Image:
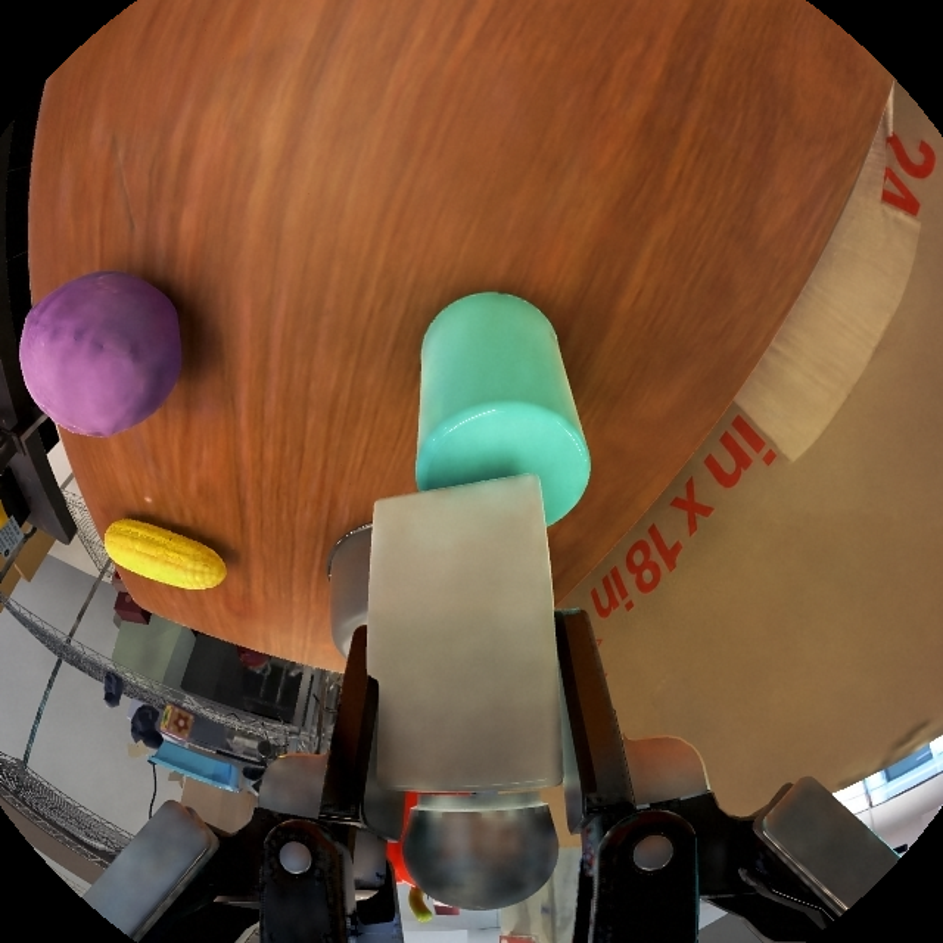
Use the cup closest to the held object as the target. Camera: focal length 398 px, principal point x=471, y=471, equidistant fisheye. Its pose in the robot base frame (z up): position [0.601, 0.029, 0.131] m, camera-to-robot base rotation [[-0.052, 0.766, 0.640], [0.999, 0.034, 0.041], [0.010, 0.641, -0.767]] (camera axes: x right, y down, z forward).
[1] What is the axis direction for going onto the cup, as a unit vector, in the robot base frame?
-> [0.00, 0.00, -1.00]
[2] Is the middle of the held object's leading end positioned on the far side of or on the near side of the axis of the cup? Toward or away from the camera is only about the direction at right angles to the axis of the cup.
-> Far side
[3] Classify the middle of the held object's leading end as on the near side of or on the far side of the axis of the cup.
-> Far side
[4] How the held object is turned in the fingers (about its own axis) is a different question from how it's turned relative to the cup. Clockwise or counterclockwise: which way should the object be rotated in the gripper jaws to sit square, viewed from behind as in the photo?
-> Clockwise
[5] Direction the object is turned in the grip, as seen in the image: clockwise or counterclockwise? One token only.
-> counterclockwise
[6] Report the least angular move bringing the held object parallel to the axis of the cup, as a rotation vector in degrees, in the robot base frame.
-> [1, -4, 0]
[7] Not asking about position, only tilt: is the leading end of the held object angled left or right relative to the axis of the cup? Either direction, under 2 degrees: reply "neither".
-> neither
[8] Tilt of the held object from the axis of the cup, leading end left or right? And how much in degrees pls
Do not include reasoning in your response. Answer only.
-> 1 degree left
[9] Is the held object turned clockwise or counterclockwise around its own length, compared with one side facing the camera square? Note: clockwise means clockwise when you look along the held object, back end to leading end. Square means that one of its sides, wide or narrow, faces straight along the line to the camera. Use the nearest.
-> Counterclockwise
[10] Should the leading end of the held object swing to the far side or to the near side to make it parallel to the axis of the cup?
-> Far side
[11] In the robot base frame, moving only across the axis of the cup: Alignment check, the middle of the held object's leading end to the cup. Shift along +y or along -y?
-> +y
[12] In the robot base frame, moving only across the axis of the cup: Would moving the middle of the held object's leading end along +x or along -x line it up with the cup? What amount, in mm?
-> 14 mm -x
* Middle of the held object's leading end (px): x=470, y=534
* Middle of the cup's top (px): x=504, y=483
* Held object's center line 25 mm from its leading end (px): x=473, y=633
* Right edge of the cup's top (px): x=590, y=478
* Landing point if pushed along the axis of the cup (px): x=470, y=527
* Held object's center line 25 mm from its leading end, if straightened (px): x=471, y=629
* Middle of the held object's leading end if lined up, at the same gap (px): x=505, y=491
